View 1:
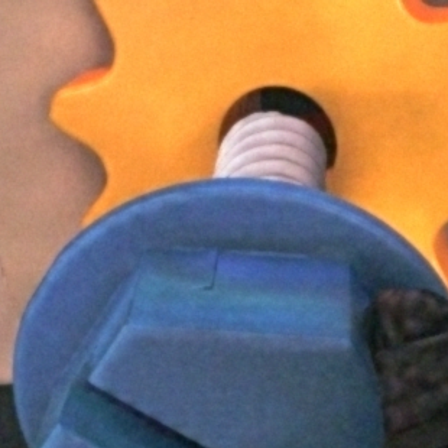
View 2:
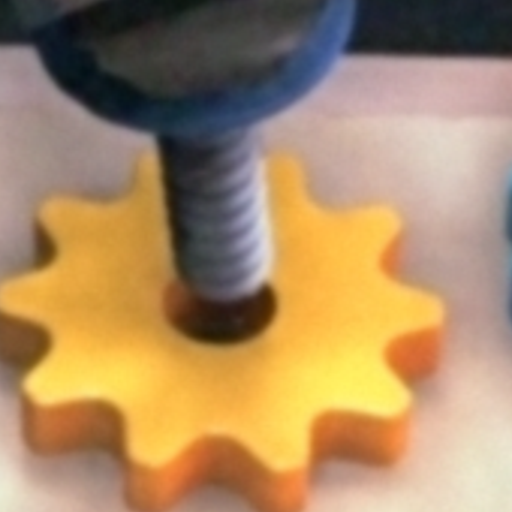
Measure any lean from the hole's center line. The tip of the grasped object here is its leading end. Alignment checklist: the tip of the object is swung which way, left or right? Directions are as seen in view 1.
left
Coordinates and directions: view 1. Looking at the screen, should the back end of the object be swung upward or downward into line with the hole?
upward
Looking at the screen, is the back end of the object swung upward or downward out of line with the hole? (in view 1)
downward
